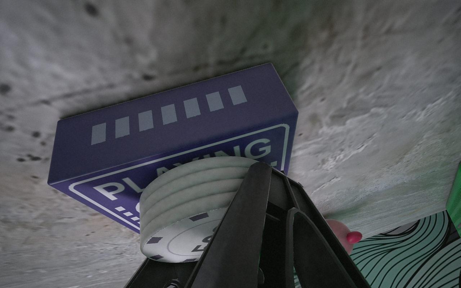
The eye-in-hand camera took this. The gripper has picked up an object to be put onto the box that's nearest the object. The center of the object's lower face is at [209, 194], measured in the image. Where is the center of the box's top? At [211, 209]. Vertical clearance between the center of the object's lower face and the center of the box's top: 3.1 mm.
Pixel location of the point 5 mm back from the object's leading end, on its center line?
[212, 210]
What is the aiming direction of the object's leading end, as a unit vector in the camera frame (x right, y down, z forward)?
[-0.23, -0.77, 0.59]
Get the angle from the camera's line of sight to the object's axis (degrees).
64°
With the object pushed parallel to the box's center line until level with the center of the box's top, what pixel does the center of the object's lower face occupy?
[207, 185]
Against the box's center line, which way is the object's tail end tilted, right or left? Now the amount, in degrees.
Left, 1°
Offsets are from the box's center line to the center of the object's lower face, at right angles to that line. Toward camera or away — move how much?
21.1 mm away from the camera.
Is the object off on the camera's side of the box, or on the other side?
the camera's side
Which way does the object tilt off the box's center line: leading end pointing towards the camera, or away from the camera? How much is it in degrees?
Away, 3°
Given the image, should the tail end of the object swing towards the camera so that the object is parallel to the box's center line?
No
